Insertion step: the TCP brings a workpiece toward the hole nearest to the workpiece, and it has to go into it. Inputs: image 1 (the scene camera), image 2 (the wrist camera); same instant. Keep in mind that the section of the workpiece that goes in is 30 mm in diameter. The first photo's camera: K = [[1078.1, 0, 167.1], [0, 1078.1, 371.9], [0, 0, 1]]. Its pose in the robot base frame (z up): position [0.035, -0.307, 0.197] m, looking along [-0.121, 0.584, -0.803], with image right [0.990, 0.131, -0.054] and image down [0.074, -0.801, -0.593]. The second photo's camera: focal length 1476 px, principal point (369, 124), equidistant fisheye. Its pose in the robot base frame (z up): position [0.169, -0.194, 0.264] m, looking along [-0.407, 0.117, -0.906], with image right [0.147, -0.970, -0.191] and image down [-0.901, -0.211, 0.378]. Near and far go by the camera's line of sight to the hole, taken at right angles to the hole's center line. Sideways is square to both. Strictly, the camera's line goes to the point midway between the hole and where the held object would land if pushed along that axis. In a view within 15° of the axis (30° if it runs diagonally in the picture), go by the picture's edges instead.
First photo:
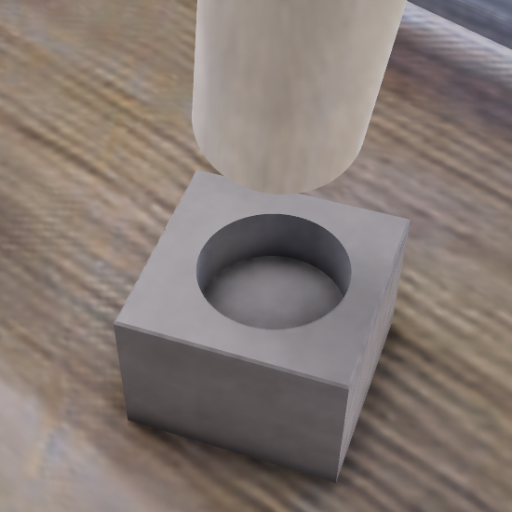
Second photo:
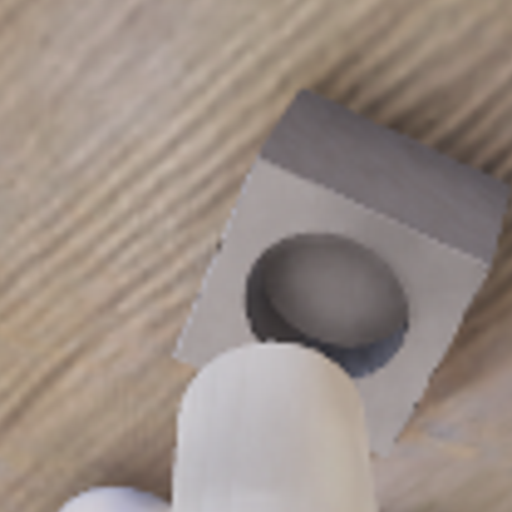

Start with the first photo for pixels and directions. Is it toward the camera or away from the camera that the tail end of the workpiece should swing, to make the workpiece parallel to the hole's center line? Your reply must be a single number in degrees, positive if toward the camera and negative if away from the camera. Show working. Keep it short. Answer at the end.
If it were straight, the workpiece would be seen about 50° from end-on
It's seen about 35° from end-on
Its tail end leans 50 - 35 = 15° toward the camera, so its leading end points away from the camera
=> -15
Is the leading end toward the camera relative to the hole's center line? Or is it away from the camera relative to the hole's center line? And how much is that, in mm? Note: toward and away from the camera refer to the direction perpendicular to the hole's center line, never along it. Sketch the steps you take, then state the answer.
The first photo: leading end at (278, 119), hole at (273, 269)
The second photo: leading end at (272, 424), hole at (325, 308)
Let g be the gap along the axis, d the offset away from the first photo's camera, and s the offset to the right in the first photo
s ≈ -0.1 mm
In the first photo it looks 25.8 mm out along the axis: 0.67 g + 0.74 d = 25.8
In the second photo it looks -0.3 mm across the axis (right is positive): -0.96 d - 0.27 s = -0.3
Solving: g = 38.1 mm, d = 0.3 mm
=> Away, 0.3 mm
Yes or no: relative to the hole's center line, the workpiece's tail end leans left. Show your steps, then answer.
Leading end at (278, 119)
20 mm back along its center line: (292, 43)
If it were straight, that would be at (282, 19)
The difference has a component of 10.8 px right
At about 6.42 px/mm, that's 10.8 / 6.42 = 1.7 mm
Its tail end leans asin(1.7 / 20) = 5° that way, so its leading end points left
=> No
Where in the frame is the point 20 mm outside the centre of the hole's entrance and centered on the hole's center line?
(276, 197)
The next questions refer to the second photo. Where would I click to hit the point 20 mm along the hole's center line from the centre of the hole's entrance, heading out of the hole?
(300, 365)
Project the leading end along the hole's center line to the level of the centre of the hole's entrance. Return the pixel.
(323, 308)
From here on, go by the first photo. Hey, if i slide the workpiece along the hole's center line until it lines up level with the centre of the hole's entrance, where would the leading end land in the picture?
(273, 267)
